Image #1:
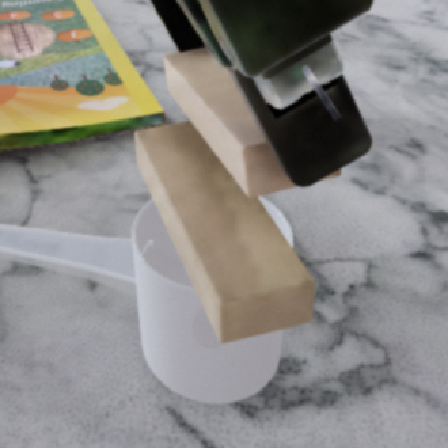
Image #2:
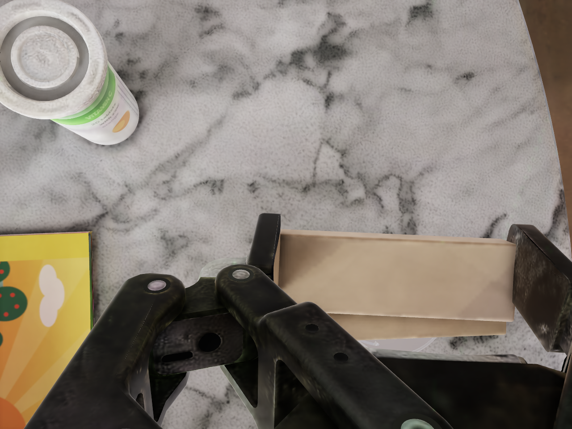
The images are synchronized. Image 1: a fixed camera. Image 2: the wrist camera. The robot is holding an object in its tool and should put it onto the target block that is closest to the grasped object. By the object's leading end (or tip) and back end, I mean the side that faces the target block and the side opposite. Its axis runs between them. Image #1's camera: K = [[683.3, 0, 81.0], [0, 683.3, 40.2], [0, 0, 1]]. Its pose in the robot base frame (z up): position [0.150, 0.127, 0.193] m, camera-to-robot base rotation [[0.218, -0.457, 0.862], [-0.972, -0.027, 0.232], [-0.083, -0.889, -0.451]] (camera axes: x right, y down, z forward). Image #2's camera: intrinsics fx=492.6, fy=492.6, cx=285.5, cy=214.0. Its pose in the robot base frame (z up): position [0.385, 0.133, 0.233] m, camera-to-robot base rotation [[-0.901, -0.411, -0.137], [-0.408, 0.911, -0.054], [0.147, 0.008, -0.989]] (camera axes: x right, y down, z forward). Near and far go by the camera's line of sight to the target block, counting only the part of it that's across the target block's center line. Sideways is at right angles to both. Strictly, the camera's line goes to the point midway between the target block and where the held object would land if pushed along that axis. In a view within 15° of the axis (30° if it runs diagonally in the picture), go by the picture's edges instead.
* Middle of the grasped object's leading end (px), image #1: (240, 127)
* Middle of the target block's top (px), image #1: (210, 193)
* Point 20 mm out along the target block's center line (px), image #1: (210, 135)
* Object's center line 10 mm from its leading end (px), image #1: (236, 96)
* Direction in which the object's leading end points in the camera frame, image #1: [0.19, 0.93, 0.30]
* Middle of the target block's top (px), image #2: (411, 305)
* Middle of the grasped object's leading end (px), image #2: (386, 269)
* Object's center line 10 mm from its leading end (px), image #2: (392, 275)
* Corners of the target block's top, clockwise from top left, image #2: (309, 272), (508, 270), (508, 336), (308, 342)
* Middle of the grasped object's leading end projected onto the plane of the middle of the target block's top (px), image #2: (376, 265)
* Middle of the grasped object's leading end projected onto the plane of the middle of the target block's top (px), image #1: (239, 156)
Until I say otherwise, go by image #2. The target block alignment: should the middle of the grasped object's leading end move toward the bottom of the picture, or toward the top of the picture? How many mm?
Down, 8 mm
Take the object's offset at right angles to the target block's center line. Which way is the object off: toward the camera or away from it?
Toward the camera, 18 mm.
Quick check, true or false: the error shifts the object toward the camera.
True
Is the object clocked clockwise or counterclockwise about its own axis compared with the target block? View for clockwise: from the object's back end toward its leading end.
Clockwise
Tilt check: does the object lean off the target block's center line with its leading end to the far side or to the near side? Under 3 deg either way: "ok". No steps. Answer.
Far side
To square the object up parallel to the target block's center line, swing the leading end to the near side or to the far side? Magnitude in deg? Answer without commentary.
Near side, 7 deg
